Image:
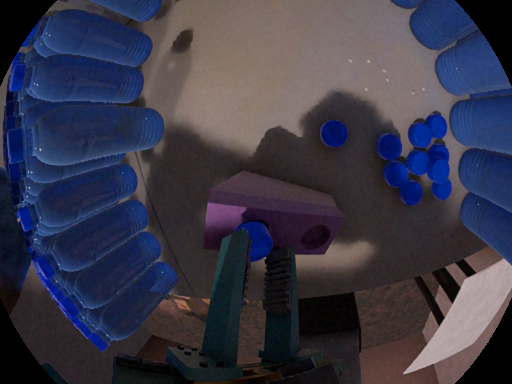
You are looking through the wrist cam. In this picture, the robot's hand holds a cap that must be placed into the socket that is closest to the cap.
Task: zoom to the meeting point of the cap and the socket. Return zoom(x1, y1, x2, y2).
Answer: zoom(210, 170, 310, 270)
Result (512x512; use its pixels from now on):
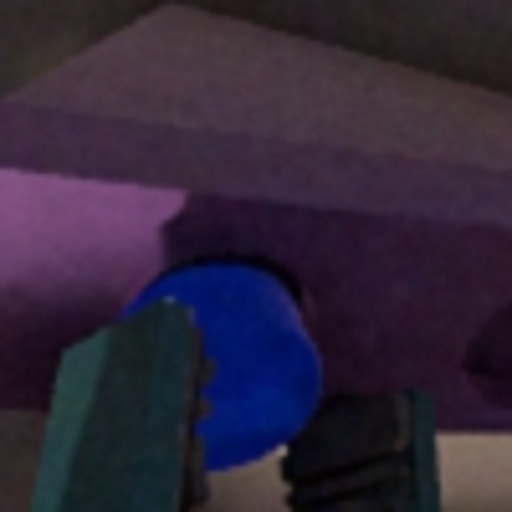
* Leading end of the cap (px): (204, 344)
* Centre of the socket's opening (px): (220, 330)
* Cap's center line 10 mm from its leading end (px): (222, 389)
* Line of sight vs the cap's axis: 43 degrees
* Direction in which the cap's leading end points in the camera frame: [-0.27, -0.45, 0.85]
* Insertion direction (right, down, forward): [-0.14, -0.48, 0.86]
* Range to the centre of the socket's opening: 15.2 cm
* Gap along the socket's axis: 6 mm
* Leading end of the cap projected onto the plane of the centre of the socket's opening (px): (199, 317)
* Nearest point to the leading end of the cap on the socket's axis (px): (225, 357)
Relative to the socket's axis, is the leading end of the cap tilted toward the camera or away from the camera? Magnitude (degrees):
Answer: Away, 1 degree
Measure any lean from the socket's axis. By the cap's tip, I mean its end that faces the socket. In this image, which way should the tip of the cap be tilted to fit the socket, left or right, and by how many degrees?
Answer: Right, 8 degrees
